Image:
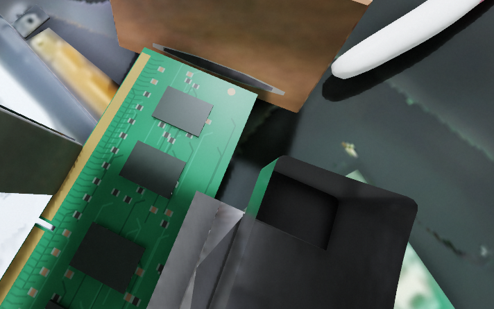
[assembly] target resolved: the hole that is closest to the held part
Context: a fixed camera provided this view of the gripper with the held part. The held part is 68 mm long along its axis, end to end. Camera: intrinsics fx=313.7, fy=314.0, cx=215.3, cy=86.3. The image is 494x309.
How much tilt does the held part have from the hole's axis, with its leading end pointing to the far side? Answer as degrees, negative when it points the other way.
-12
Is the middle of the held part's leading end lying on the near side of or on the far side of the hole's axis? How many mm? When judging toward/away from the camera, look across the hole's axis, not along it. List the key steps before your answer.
Leading end at [199, 71], hole at [216, 68]
Gap along the axis ≈ 6.1 mm
Pushed straight in, it lands at [208, 53]
Its miss has a component of 10.0 px to the near side
Scale that way ≈ 2.39 px/mm
Offset = 10.0 / 2.39 = 4.2 mm
Final answer: Near side, 4.2 mm
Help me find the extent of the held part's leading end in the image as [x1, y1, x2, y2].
[144, 47, 257, 96]
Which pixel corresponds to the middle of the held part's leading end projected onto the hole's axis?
[208, 86]
